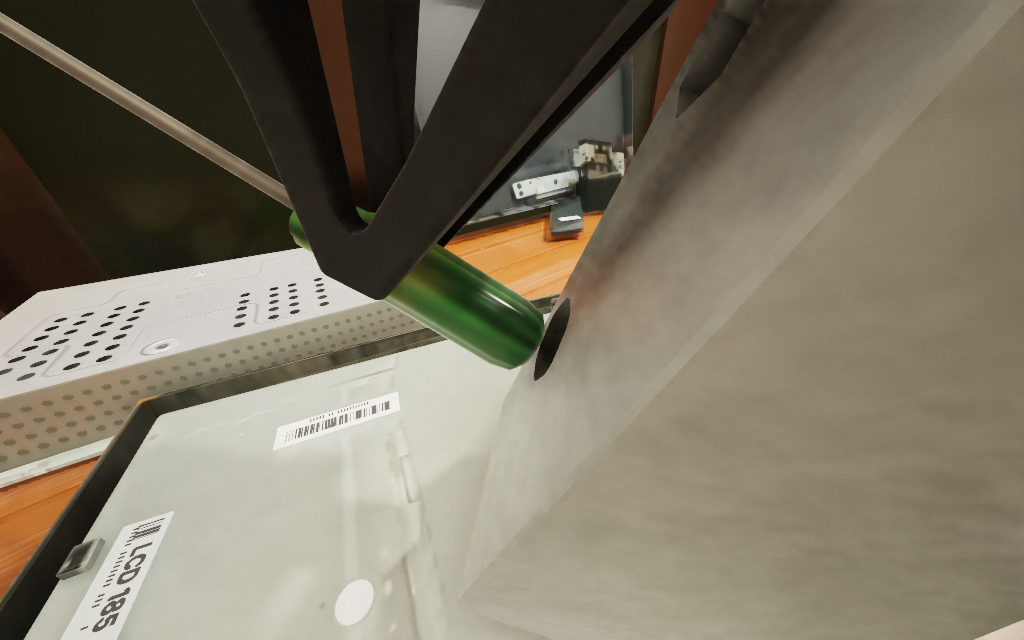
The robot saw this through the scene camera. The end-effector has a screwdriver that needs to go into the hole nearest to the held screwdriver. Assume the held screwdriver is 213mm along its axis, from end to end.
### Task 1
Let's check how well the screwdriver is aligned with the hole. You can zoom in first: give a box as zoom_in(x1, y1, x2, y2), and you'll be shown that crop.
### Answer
zoom_in(340, 180, 650, 490)
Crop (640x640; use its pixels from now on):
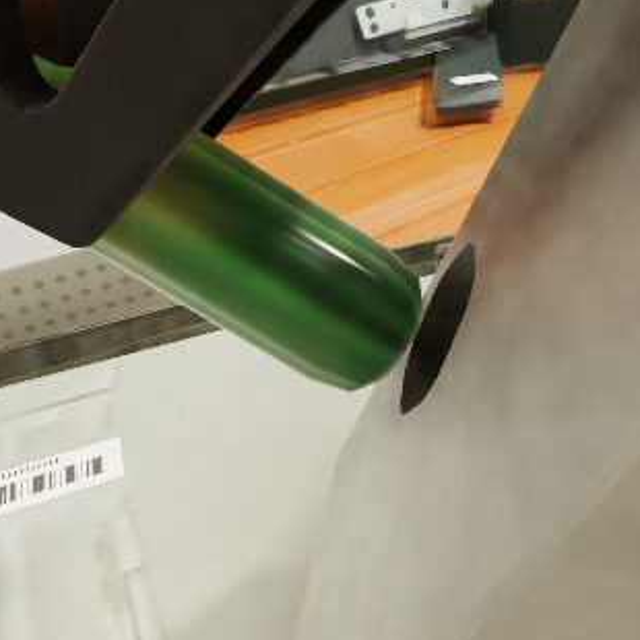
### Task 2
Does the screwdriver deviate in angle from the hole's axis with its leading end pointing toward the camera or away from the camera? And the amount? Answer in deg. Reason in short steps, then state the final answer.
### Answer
If it were straight, the screwdriver would be seen about 80° from end-on
It's seen about 80° from end-on
Its tail end leans 80 - 80 = 0°
Answer: 0°
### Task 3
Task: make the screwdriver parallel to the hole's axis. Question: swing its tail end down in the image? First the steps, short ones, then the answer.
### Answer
Leading end at [404, 347]
30 mm back along its center line: [188, 216]
If it were straight, that would be at [169, 254]
The difference has a component of 42.0 px up in the image
At about 8.52 px/mm, that's 42.0 / 8.52 = 4.9 mm
Its tail end leans asin(4.9 / 30) = 9° that way, so its leading end points down in the image
Answer: Yes
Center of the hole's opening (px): [436, 328]
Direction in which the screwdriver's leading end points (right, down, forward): [0.85, 0.52, 0.07]
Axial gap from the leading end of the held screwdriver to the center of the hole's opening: 2.3 mm
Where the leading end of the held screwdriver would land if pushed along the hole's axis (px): [422, 354]
